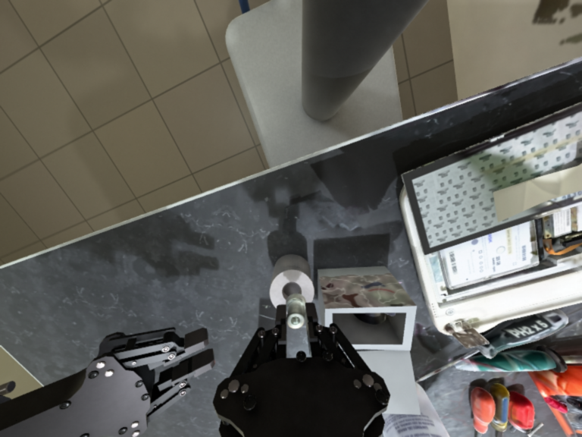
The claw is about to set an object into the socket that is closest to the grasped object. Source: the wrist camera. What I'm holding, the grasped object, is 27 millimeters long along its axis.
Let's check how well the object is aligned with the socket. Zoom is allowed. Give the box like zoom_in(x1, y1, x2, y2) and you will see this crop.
zoom_in(250, 260, 350, 360)
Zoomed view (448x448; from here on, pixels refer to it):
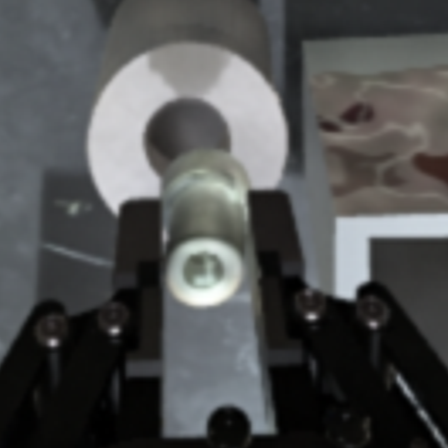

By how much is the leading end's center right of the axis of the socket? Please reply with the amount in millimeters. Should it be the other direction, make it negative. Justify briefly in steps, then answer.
Leading end at (205, 188), socket at (187, 142)
Gap along the axis ≈ 20.5 mm
Pushed straight in, it lands at (199, 153)
Its miss has a component of 10.4 px right
Scale that way ≈ 4.1 px/mm
Offset = 10.4 / 4.1 = 2.5 mm
Final answer: 2.5

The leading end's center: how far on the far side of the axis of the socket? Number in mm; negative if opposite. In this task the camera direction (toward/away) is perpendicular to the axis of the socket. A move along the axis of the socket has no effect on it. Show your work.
Leading end at (205, 188), socket at (187, 142)
Gap along the axis ≈ 20.5 mm
Pushed straight in, it lands at (199, 153)
Its miss has a component of 12.3 px away from the camera
Scale that way ≈ 4.12 px/mm
Offset = 12.3 / 4.12 = 3.0 mm
Final answer: 3.0

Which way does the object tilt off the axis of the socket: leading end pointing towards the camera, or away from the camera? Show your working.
If it were straight, the object would be seen about 23° from end-on
It's seen about 36° from end-on
Its back end leans 36 - 23 = 13° away from the camera, so its leading end points towards the camera
Final answer: Towards
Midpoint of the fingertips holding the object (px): (204, 217)
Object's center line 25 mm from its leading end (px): (214, 272)
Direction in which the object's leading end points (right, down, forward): [-0.04, -0.21, 0.98]
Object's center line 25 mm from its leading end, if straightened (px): (214, 244)
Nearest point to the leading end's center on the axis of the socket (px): (192, 177)
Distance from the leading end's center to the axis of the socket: 3.9 mm
